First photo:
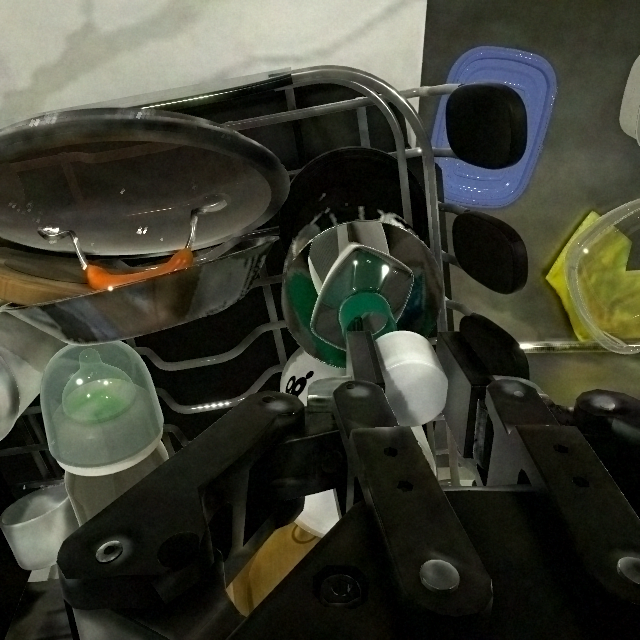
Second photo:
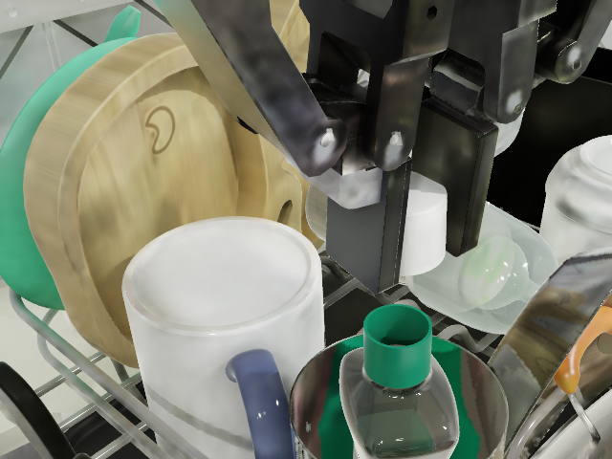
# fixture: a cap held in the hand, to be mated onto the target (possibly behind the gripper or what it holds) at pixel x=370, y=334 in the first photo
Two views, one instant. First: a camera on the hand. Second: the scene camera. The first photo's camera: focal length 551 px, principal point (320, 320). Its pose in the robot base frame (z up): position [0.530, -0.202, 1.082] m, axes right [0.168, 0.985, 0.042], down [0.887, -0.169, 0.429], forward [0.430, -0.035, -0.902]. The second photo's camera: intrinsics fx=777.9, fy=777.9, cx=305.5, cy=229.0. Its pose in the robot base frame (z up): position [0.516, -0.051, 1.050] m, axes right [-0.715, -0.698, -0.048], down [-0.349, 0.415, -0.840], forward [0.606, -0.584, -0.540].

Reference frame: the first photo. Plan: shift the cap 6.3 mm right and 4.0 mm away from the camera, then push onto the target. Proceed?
Not yet. That move goes the wrong way. Move the cap 6.3 mm left and 4.0 mm away from the camera. Then guide it straight on.
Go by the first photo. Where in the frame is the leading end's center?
(398, 363)
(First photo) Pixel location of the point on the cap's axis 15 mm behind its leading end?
(408, 390)
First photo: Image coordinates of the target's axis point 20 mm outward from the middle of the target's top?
(377, 361)
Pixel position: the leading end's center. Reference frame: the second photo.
(400, 250)
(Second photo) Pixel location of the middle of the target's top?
(397, 325)
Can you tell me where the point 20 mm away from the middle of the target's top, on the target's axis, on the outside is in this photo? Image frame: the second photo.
(398, 270)
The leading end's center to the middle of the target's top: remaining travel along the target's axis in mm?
31.6 mm
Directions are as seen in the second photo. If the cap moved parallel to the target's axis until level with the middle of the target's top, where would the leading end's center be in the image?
(398, 342)
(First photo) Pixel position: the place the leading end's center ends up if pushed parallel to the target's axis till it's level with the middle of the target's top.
(384, 320)
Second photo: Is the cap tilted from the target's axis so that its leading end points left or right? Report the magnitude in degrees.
Right, 0.9°
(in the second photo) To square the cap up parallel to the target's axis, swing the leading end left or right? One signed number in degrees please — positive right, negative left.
-0.9
